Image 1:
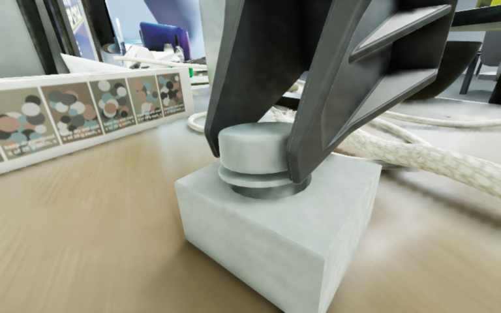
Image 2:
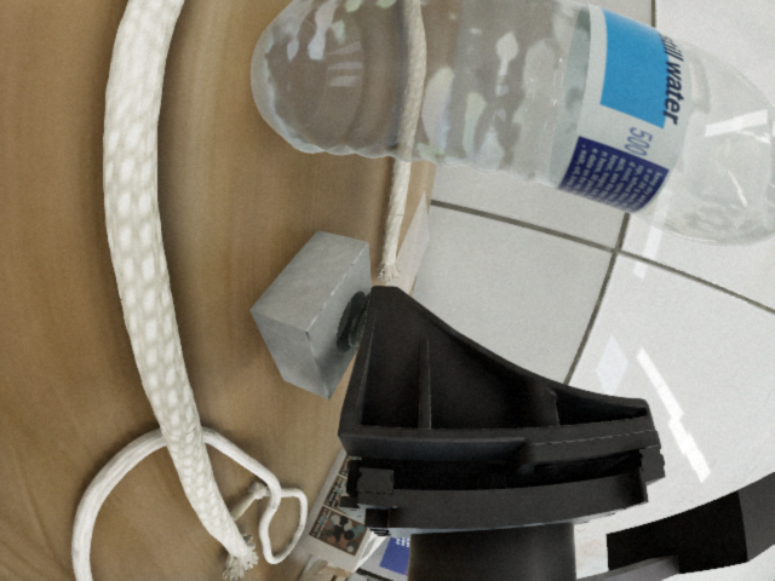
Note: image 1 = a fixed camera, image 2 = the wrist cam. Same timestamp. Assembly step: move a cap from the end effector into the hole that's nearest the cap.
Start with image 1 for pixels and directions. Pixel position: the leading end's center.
[263, 168]
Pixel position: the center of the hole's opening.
[268, 174]
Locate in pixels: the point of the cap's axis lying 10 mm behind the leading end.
[262, 140]
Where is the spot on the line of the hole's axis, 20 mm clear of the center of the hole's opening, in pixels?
[268, 121]
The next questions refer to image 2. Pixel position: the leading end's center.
[364, 316]
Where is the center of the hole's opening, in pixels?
[352, 322]
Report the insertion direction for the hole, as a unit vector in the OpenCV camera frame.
[-0.93, -0.26, 0.27]
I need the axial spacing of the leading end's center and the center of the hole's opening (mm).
4.6
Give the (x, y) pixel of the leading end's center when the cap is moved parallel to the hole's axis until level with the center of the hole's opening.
[356, 313]
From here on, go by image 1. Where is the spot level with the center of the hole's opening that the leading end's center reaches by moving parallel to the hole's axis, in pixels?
[263, 180]
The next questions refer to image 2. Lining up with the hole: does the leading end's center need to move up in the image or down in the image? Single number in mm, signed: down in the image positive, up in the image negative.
4.5
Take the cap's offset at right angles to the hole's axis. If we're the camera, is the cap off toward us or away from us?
away from us
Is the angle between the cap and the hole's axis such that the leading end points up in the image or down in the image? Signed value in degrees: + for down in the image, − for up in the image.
-7
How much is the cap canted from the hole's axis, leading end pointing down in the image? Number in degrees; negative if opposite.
-7
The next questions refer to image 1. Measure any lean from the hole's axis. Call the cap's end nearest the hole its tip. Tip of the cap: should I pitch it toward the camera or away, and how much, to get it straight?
Away, 7°
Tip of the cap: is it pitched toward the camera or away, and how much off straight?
Toward, 7°
